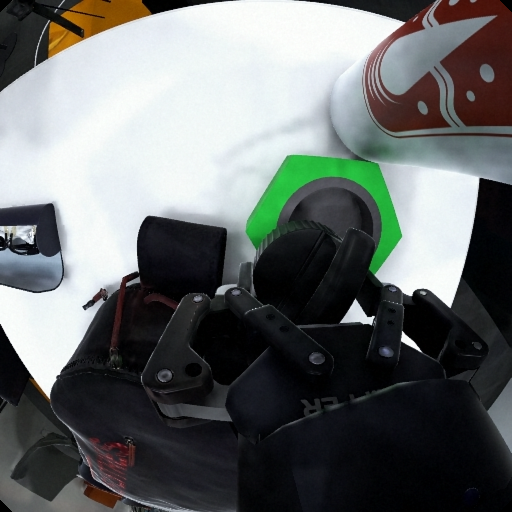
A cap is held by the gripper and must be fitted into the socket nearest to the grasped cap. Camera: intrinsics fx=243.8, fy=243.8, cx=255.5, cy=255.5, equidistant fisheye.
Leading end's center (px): (300, 264)
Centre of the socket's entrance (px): (332, 233)
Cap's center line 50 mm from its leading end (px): (315, 303)
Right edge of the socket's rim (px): (372, 234)
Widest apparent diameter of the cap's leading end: 93 px
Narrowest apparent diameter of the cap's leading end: 82 px
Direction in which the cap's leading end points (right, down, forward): [0.00, -0.39, 0.92]
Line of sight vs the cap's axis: 27°
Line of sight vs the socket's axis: 25°
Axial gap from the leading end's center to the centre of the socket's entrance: 10 mm
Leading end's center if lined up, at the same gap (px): (336, 237)
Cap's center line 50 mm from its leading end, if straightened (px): (315, 302)

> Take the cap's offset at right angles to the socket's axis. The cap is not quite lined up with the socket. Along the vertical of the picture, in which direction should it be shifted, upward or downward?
Upward

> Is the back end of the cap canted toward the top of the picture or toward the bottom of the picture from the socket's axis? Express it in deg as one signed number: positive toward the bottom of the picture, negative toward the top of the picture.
+1
